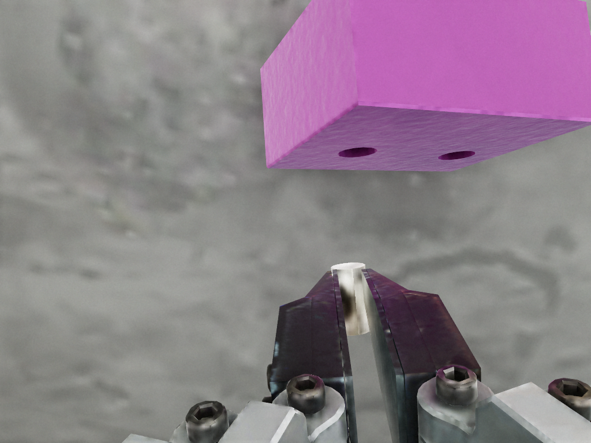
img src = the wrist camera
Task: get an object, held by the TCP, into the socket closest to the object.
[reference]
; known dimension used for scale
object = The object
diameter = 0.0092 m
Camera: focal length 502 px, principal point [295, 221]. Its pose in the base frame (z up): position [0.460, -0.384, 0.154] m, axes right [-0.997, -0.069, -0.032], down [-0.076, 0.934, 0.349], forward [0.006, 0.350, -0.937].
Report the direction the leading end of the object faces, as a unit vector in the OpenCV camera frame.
[-0.10, -0.99, -0.09]

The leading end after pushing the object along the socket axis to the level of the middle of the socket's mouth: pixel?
[339, 159]

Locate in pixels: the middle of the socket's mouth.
[357, 152]

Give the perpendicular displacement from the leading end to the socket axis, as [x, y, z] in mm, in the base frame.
[-4.0, -3.7, 6.0]

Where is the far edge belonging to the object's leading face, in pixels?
[347, 262]

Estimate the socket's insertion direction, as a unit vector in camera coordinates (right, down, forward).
[-0.07, -0.99, 0.11]

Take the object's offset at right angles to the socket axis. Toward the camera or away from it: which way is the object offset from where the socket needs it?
Away

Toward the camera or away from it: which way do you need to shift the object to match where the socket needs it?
Toward

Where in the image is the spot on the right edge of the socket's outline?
[377, 150]

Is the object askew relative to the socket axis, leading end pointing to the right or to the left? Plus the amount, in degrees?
Left, 1 deg

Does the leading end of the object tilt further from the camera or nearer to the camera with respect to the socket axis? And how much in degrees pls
Nearer, 11 deg

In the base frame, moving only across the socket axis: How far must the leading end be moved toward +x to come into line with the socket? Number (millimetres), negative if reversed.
-4.0

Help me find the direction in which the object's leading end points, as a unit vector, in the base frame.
[0.18, -0.95, -0.26]

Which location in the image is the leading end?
[347, 266]

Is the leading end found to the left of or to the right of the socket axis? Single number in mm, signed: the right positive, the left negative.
-4.9

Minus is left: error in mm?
-4.9 mm

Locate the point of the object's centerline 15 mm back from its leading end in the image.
[353, 320]

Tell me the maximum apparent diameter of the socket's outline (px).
40 px

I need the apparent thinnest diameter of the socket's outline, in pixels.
9 px
